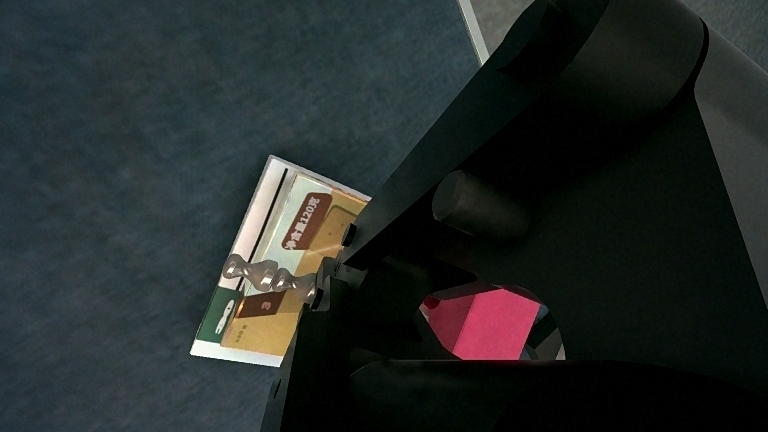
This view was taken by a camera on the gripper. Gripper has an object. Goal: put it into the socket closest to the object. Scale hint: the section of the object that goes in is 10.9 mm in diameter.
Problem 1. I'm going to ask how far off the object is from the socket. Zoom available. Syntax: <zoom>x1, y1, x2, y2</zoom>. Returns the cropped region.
<zoom>370, 230, 520, 380</zoom>
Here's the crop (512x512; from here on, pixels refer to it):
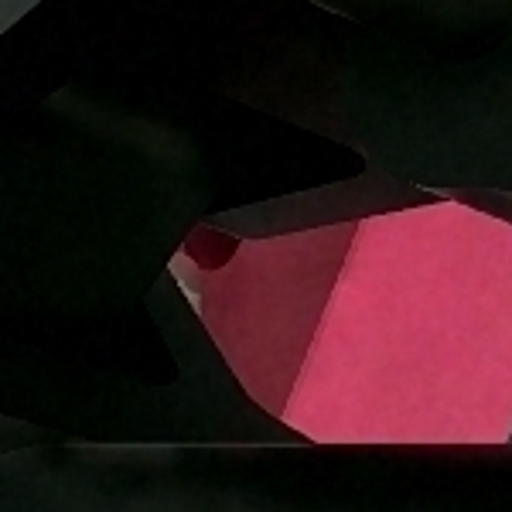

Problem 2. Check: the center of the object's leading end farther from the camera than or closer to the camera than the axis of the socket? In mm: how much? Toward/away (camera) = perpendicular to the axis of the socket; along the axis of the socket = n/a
Closer, 1 mm

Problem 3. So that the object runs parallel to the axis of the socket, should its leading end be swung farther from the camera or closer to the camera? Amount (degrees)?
Farther, 2 degrees
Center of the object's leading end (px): (180, 300)
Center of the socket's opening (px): (213, 223)
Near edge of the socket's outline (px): (243, 229)
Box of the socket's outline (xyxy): [183, 176, 245, 272]
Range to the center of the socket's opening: 13.9 cm
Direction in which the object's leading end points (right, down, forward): [0.86, 0.35, 0.38]
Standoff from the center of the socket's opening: 3 mm
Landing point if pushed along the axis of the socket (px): (199, 304)
